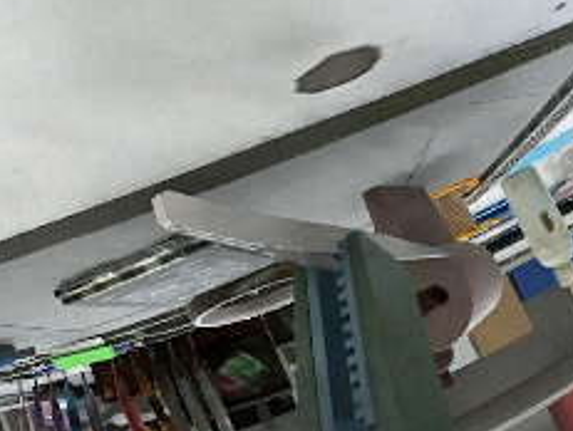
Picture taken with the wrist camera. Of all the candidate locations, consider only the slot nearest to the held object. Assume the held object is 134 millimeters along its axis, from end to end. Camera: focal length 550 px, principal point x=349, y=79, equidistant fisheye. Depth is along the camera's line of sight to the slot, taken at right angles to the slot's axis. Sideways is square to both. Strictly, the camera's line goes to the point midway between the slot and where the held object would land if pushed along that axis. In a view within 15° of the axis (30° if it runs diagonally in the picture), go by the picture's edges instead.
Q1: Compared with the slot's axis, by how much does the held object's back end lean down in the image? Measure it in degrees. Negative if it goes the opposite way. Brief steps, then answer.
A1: Leading end at x=431, y=267
50 mm back along its center line: x=375, y=256
If it were straight, that would be at x=373, y=288
The difference has a component of 28.4 px up in the image
At about 3.41 px/mm, that's 28.4 / 3.41 = 8.3 mm
Its back end leans asin(8.3 / 50) = 10° that way, so its leading end points down in the image
Final answer: -10

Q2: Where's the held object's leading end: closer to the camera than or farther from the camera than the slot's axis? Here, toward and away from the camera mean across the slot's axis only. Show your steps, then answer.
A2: Leading end at x=431, y=267, slot at x=422, y=303
Gap along the axis ≈ 4.3 mm
Pushed straight in, it lands at x=434, y=265
Its miss has a component of 27.6 px closer to the camera
Scale that way ≈ 2.47 px/mm
Offset = 27.6 / 2.47 = 11.2 mm
Final answer: Closer

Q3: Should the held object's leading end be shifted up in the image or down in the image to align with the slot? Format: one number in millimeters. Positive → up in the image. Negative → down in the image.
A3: -11.4

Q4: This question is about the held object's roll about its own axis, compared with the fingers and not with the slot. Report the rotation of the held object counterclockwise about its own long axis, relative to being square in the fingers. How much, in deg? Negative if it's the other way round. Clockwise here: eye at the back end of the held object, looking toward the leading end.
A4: +5

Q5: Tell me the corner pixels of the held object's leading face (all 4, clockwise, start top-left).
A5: x=409, y=278, x=452, y=253, x=453, y=254, x=410, y=280

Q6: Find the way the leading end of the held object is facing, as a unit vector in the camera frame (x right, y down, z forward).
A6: [0.45, 0.36, 0.81]

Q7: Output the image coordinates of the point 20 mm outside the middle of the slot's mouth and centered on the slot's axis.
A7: x=402, y=314
